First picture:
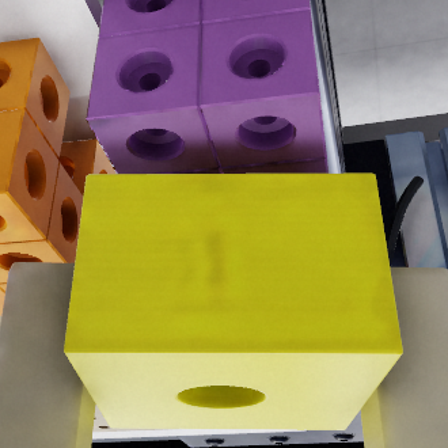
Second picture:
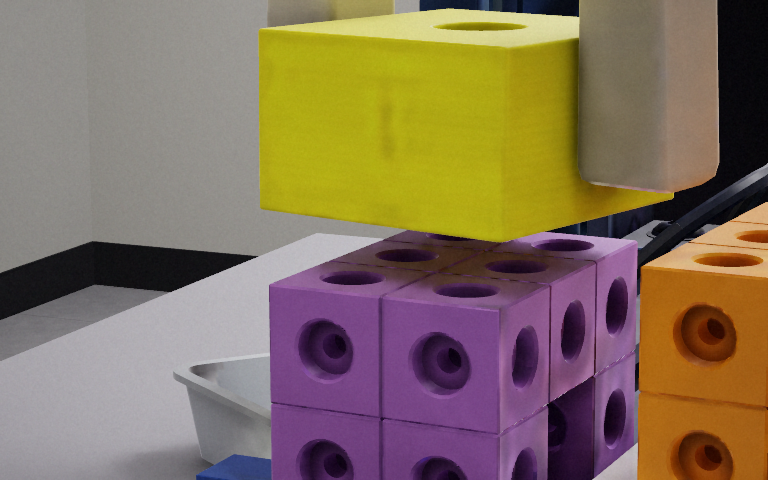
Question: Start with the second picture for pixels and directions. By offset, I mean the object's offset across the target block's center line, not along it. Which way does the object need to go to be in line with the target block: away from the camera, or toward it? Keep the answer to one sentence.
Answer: It needs to go toward the camera.

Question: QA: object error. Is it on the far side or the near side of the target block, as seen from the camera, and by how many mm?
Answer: Far side, 1.9 mm

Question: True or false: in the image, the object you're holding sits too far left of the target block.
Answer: False

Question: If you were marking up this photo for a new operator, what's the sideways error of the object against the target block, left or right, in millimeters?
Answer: Right, 1.4 mm

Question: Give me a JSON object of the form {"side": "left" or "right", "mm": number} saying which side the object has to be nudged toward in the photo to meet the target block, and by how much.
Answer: {"side": "left", "mm": 1.4}
